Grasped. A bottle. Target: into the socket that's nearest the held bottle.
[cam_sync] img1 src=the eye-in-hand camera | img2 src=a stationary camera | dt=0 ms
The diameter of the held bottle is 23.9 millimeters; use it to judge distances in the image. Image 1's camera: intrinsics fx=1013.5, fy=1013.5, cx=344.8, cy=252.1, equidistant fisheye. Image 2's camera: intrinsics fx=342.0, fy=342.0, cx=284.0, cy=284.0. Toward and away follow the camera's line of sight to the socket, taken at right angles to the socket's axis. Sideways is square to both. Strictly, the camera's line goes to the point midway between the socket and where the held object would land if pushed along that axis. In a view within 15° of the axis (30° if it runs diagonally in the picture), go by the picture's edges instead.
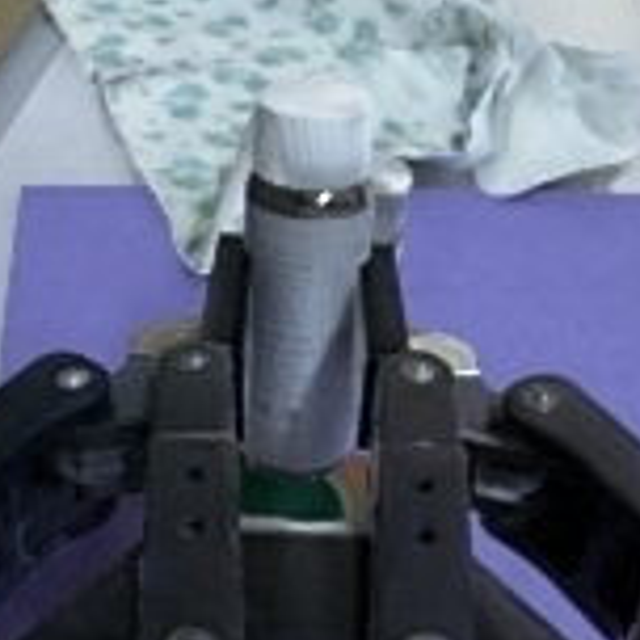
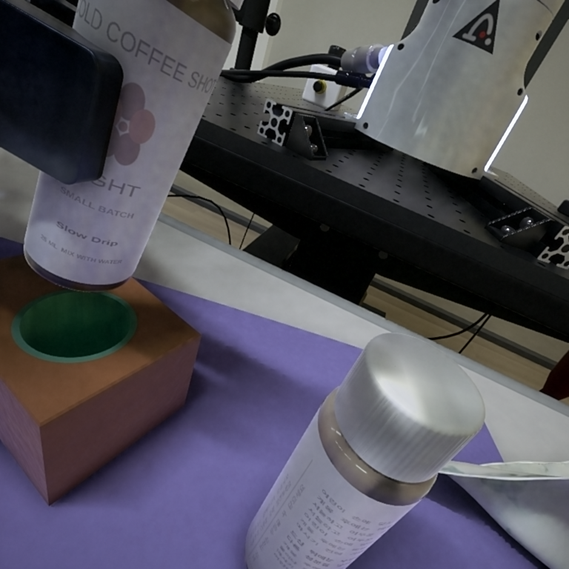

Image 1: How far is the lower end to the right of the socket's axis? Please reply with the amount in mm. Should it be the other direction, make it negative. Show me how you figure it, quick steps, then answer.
Lower end at [296, 449], socket at [286, 507]
Gap along the axis ≈ 20.0 mm
Pushed straight in, it lands at [285, 504]
Its miss has a component of 0.9 px left
Scale that way ≈ 4.42 px/mm
Offset = 0.9 / 4.42 = 0.2 mm
Answer: -0.2

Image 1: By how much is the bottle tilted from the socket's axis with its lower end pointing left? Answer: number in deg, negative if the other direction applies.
-6

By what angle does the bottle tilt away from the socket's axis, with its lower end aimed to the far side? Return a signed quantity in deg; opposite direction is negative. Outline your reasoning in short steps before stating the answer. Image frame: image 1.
Lower end at [296, 449]
50 mm back along its center line: [307, 237]
If it were straight, that would be at [330, 272]
The difference has a component of 35.4 px to the far side
At about 3.43 px/mm, that's 35.4 / 3.43 = 10.3 mm
Its rear end leans asin(10.3 / 50) = 12° that way, so its lower end points to the near side
Answer: -12

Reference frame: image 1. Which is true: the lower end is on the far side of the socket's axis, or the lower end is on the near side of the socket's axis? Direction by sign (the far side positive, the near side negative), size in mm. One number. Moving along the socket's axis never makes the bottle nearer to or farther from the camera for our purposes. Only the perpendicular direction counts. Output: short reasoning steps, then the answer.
Image 1: lower end at [296, 449], socket at [286, 507]
Image 2: lower end at [81, 262], socket at [79, 321]
Let g be the gap along the axis, d the offset away from image 1's camera, and s the offset to the right in image 1
s ≈ -0.2 mm
In image 1 it looks 12.5 mm out along the axis: 0.6 g + 0.8 d = 12.5
In image 2 it looks 14.5 mm out along the axis: 0.74 g - 0.5 d - 0.45 s = 14.5
Solving: g = 19.9 mm, d = 0.7 mm
Answer: 0.7
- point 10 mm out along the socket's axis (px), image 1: [291, 480]
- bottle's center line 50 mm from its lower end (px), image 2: [150, 55]
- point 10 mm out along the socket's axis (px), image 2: [79, 293]
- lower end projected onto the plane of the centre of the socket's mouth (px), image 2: [81, 322]

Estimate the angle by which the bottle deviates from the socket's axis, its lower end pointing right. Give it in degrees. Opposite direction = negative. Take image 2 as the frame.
-13

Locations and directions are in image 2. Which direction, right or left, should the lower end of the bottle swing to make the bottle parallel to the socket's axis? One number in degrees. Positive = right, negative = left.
13
